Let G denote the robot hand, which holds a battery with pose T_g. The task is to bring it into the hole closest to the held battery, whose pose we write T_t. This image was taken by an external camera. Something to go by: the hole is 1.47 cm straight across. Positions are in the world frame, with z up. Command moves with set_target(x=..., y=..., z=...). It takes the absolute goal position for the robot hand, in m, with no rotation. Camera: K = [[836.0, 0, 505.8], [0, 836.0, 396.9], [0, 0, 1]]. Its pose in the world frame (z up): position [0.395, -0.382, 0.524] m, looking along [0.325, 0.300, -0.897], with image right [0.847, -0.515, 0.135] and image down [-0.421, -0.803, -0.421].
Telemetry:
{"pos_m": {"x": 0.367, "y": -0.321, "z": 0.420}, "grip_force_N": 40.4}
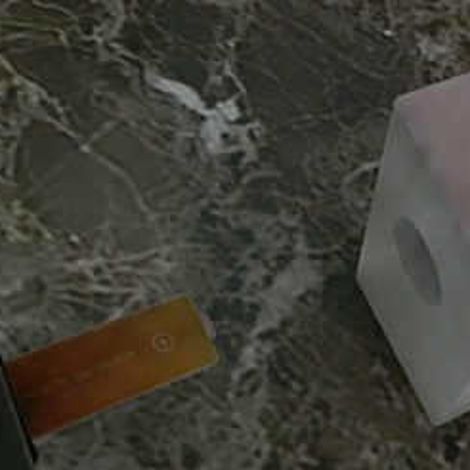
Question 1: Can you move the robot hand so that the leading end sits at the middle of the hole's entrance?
set_target(x=0.397, y=-0.323, z=0.418)

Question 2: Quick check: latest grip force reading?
40.4 N

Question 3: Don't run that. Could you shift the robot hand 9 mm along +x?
set_target(x=0.376, y=-0.321, z=0.420)
